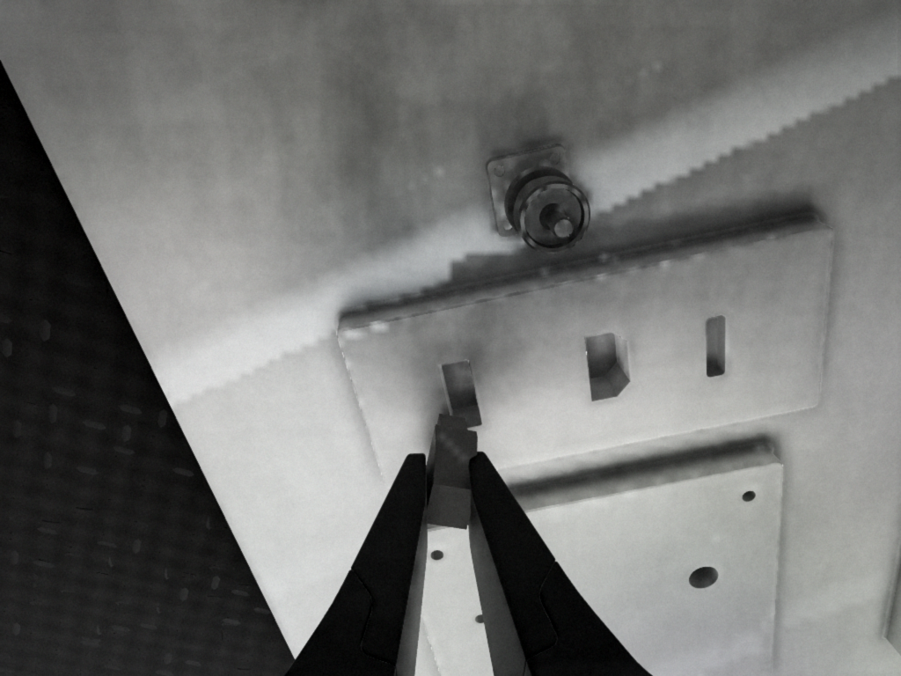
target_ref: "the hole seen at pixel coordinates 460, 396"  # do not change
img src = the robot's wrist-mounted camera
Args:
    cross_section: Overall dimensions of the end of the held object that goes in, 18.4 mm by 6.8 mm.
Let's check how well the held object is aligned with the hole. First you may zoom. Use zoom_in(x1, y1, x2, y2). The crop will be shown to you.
zoom_in(240, 260, 550, 570)
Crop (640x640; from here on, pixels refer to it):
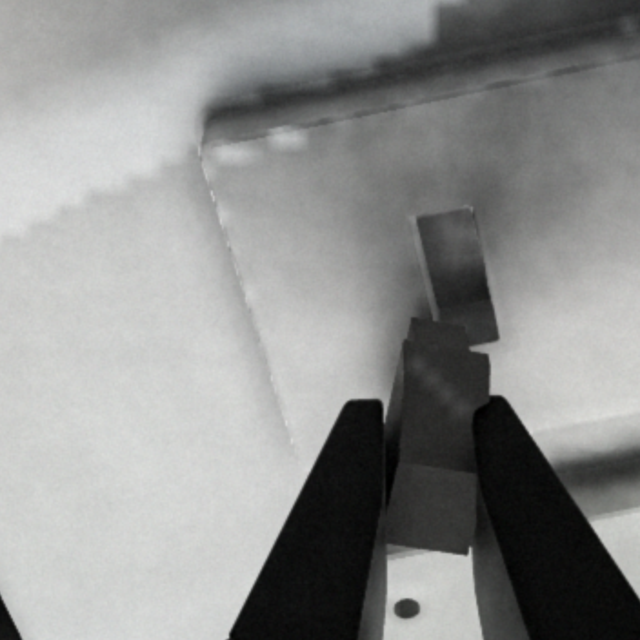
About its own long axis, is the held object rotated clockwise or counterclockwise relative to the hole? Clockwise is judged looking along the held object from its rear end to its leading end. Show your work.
Across its leading end, its midline runs from [396, 384] to [450, 393]
Matched to the hole, that would run from [396, 394] to [450, 383]
So it's rolled about 24° clockwise
Answer: clockwise
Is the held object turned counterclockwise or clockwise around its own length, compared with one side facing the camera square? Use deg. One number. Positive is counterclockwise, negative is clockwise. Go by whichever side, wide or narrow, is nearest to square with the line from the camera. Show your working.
Across its leading end, its midline runs from [396, 384] to [450, 393]
Square to the camera, that would run from [395, 391] to [450, 386]
So it's rolled about 16° clockwise
Answer: -16
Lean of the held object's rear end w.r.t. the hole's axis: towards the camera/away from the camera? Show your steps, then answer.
Leading end at [423, 388]
20 mm back along its center line: [431, 479]
If it were straight, that would be at [430, 500]
The difference has a component of 19.6 px towards the camera
At about 7.35 px/mm, that's 19.6 / 7.35 = 2.7 mm
Its rear end leans asin(2.7 / 20) = 8° that way, so its leading end points away from the camera
Answer: towards
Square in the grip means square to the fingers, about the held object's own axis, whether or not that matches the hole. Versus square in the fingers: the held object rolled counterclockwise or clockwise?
clockwise
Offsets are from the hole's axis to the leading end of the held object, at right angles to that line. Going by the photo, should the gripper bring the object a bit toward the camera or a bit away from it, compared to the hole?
A bit toward the camera, 12.4 mm.
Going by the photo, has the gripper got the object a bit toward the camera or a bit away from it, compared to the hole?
A bit away from the camera, 12.4 mm.
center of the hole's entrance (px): [455, 280]
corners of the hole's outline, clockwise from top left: [408, 217], [471, 204], [500, 340], [441, 352]
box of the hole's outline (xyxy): [408, 204, 500, 352]
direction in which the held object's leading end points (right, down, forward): [-0.05, -0.30, 0.95]
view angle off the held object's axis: 28 degrees
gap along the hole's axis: 4.2 mm
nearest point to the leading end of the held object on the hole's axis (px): [457, 298]
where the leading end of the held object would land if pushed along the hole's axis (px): [422, 369]
